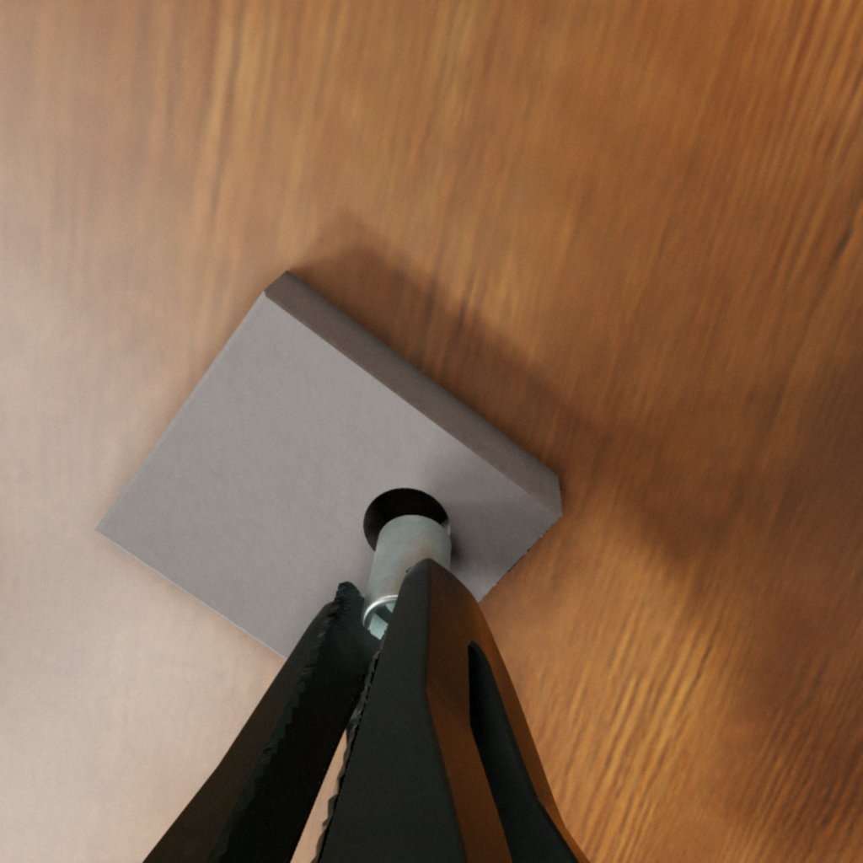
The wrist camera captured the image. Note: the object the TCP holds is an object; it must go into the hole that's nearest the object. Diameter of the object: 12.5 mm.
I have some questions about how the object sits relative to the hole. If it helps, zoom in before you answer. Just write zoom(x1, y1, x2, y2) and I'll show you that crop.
zoom(320, 420, 500, 600)
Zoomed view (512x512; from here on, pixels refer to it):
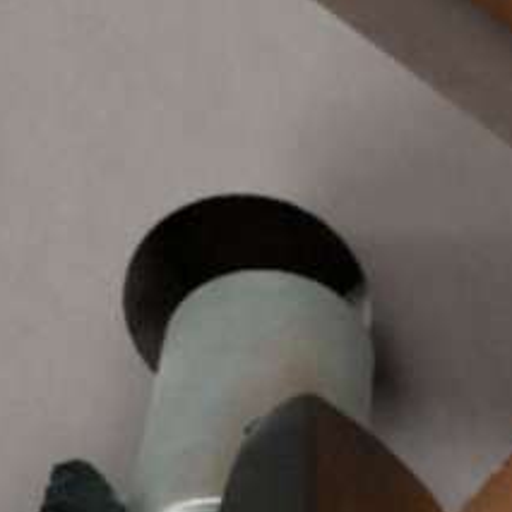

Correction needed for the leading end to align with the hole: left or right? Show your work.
Leading end at [270, 349], hole at [246, 306]
Gap along the axis ≈ 1.8 mm
Pushed straight in, it lands at [272, 335]
Its miss has a component of 32.5 px right
Scale that way ≈ 16.78 px/mm
Offset = 32.5 / 16.78 = 1.9 mm
Final answer: Left

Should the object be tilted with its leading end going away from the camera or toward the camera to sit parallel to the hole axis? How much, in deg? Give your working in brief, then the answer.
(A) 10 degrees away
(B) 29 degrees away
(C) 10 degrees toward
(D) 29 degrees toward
Leading end at [270, 349]
10 mm back along its center line: [251, 459]
If it were straight, that would be at [252, 435]
The difference has a component of 25.8 px away from the camera
At about 15.53 px/mm, that's 25.8 / 15.53 = 1.7 mm
Its rear end leans asin(1.7 / 10) = 10° that way, so its leading end points toward the camera
Final answer: A

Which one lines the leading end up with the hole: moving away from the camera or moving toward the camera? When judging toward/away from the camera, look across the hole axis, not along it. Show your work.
Leading end at [270, 349], hole at [246, 306]
Gap along the axis ≈ 1.8 mm
Pushed straight in, it lands at [272, 335]
Its miss has a component of 22.5 px away from the camera
Scale that way ≈ 14.79 px/mm
Offset = 22.5 / 14.79 = 1.5 mm
Final answer: Toward
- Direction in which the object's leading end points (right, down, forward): [0.09, -0.51, 0.85]
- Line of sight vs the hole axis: 28 degrees
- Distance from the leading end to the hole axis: 2.5 mm
